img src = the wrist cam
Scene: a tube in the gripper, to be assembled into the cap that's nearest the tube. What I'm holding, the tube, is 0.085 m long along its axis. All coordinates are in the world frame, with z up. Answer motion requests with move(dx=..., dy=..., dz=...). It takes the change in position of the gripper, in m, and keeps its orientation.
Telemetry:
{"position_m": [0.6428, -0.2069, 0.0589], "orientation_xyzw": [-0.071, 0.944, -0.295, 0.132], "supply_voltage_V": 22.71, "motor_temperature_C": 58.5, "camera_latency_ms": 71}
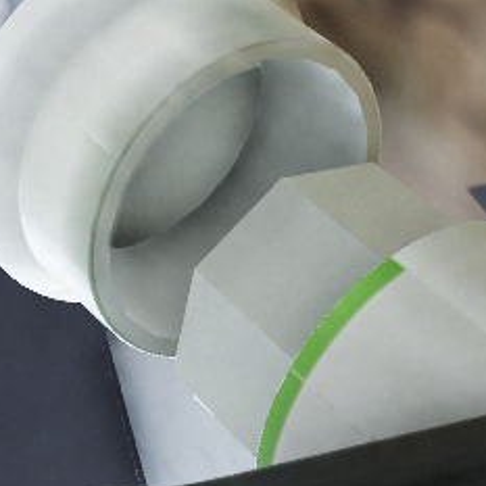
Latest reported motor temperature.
58.5 C
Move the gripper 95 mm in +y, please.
move(dx=0.0000, dy=0.0950, dz=0.0000)
